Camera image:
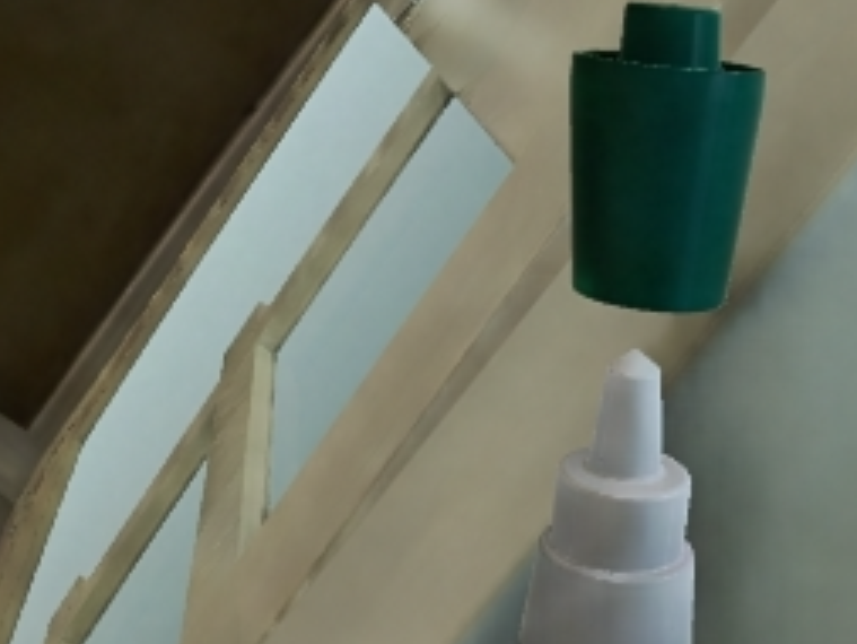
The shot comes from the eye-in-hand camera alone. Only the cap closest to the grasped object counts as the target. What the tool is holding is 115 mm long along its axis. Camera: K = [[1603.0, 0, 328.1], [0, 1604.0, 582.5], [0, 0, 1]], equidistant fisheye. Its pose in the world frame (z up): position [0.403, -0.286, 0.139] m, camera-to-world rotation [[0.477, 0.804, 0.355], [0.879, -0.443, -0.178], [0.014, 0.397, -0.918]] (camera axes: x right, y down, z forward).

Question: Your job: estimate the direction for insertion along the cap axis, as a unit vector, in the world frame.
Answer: [-0.86, 0.51, 0.00]
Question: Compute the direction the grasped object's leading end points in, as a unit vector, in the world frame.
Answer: [-0.87, 0.49, 0.07]
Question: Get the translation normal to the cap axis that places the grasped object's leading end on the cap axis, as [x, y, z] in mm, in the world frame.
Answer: [1.5, 2.5, -9.5]
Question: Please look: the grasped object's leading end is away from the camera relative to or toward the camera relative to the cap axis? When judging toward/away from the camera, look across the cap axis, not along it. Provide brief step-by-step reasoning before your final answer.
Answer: Leading end at x=635, y=348, cap at x=648, y=295
Gap along the axis ≈ 2.9 mm
Pushed straight in, it lands at x=639, y=317
Its miss has a component of 22.9 px toward the camera
Scale that way ≈ 2.3 px/mm
Offset = 22.9 / 2.3 = 10.0 mm
Answer: Toward
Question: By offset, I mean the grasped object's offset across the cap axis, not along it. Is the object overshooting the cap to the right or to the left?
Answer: left
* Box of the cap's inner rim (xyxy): [581, 279, 714, 311]
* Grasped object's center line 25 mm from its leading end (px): x=611, y=590
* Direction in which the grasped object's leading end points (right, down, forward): [0.02, -0.89, -0.46]
